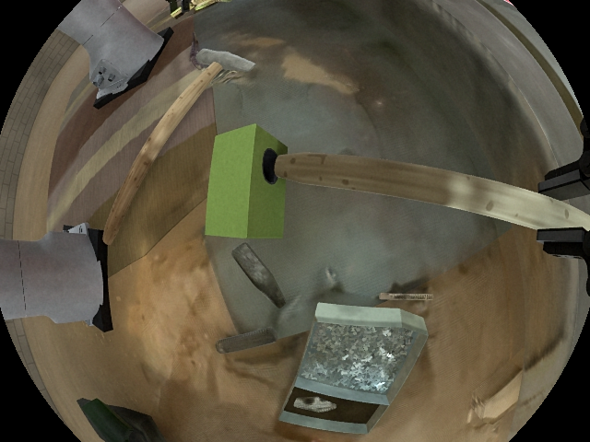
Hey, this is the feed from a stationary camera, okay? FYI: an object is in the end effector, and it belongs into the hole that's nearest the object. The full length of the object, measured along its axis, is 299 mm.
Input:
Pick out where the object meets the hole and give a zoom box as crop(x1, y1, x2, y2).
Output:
crop(240, 70, 420, 250)
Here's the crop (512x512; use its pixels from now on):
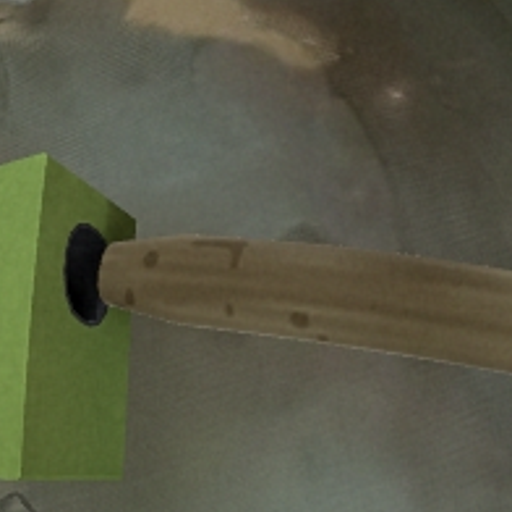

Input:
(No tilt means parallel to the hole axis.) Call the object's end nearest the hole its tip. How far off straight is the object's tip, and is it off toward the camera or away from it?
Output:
3°, away from the camera

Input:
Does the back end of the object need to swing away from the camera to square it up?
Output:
Yes

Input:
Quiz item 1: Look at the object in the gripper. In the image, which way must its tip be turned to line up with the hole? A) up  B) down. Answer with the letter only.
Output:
B

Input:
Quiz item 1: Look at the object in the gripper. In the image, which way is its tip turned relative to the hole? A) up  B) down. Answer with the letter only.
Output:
A

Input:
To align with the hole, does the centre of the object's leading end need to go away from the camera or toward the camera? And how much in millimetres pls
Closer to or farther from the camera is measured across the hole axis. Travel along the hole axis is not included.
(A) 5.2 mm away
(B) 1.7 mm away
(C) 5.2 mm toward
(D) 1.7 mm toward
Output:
C

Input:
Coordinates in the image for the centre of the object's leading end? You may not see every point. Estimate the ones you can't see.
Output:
(113, 274)

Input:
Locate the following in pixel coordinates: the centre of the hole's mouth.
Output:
(89, 274)

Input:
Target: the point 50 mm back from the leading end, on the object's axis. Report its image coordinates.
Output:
(314, 290)

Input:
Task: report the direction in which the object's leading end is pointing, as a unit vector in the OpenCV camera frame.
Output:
[-0.88, -0.18, 0.45]

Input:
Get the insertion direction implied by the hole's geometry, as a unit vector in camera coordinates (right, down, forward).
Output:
[-0.90, -0.02, 0.45]

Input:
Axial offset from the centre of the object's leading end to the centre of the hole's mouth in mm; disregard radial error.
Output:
3.7 mm

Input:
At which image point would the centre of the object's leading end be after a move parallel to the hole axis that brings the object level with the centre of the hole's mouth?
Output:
(100, 275)
